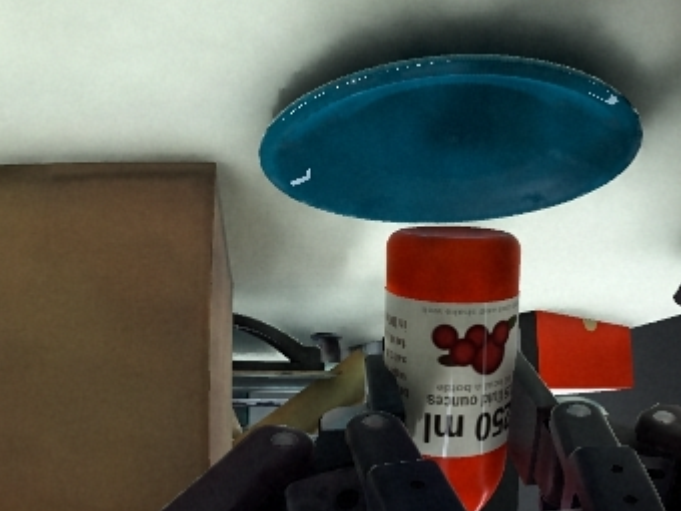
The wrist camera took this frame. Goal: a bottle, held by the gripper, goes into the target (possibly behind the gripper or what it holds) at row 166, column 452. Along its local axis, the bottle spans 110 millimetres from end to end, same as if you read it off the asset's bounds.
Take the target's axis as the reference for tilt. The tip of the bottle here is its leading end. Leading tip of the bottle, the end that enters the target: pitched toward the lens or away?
Toward the lens
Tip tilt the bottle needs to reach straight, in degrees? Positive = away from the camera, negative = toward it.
+23°
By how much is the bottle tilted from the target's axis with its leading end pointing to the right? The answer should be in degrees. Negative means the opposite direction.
5
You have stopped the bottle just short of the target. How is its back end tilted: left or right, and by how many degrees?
Left, 5°
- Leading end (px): (454, 230)
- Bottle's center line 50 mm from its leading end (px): (446, 418)
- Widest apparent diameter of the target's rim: 343 px
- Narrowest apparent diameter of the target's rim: 141 px
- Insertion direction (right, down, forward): [-0.01, -0.98, 0.19]
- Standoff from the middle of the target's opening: 0.0175 m
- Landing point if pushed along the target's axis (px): (449, 165)
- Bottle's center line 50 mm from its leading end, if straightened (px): (463, 435)
